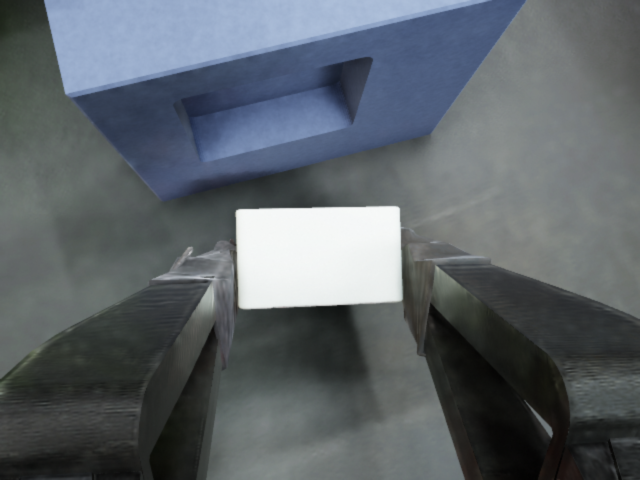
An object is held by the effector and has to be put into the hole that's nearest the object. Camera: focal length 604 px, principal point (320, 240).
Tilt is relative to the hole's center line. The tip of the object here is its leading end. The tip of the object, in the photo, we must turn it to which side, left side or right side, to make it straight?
left
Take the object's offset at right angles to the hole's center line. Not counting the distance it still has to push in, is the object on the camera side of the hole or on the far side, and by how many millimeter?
On the far side, 10.5 mm.
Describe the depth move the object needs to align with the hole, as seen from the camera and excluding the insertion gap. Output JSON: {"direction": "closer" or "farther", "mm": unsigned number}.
{"direction": "closer", "mm": 10.5}
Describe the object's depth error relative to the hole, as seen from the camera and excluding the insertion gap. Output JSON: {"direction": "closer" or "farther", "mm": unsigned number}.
{"direction": "farther", "mm": 10.5}
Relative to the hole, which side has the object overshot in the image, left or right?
Right
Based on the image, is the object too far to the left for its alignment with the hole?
No
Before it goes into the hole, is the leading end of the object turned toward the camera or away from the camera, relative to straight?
toward
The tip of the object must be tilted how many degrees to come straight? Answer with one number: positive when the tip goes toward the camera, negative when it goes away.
-6.0°
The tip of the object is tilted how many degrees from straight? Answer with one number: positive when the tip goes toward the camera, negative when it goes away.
+6.0°
